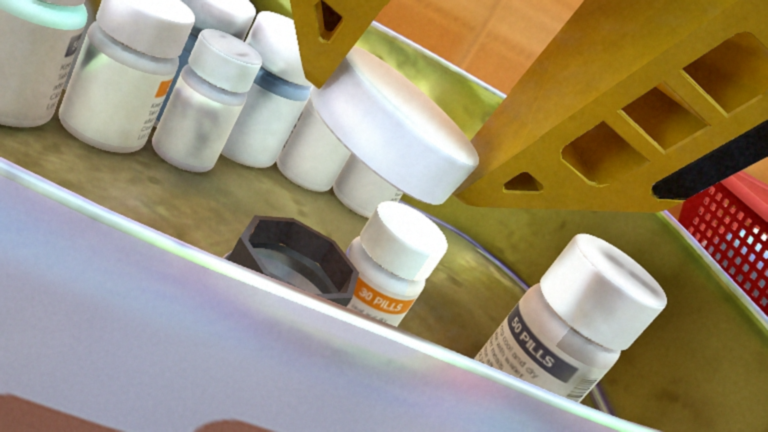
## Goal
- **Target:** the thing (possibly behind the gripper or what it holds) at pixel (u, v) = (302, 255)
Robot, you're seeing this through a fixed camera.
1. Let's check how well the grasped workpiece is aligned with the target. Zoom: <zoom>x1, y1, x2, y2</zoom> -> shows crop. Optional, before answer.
<zoom>150, 40, 530, 420</zoom>
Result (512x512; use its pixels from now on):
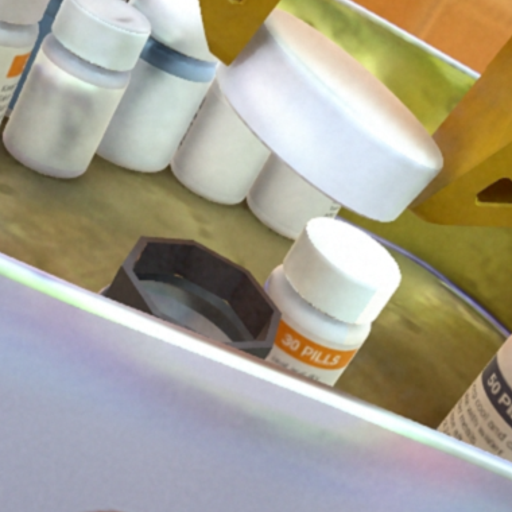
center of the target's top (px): [205, 290]
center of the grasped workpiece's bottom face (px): [307, 141]
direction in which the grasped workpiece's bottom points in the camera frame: [-0.64, 0.70, 0.32]
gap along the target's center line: 29.9 mm
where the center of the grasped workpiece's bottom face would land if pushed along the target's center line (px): [213, 299]
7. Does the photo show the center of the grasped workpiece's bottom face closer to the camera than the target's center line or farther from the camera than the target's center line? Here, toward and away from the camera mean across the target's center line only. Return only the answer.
closer
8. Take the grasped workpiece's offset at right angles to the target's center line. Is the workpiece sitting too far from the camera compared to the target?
No
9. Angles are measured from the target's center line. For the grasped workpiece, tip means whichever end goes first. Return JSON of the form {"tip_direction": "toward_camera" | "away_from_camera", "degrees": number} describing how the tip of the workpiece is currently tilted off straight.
{"tip_direction": "toward_camera", "degrees": 3.8}
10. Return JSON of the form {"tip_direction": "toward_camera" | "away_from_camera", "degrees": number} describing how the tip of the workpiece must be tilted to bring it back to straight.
{"tip_direction": "away_from_camera", "degrees": 3.8}
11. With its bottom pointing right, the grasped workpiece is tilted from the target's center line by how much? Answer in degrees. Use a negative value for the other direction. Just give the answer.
-9.6
